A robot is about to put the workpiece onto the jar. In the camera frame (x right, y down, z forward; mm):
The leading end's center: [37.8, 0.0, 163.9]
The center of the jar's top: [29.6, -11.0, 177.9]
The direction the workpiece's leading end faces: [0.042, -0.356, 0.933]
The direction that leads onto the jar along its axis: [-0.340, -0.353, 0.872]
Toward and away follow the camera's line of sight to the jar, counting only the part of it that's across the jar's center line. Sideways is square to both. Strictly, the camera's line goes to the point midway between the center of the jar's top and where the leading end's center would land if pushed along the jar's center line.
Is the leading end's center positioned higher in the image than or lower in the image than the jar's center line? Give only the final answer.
Lower
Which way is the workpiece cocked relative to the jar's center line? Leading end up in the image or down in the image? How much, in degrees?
Up, 11°
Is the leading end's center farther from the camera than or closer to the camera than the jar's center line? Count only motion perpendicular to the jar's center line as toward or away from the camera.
Farther
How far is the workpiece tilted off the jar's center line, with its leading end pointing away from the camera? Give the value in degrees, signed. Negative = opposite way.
19
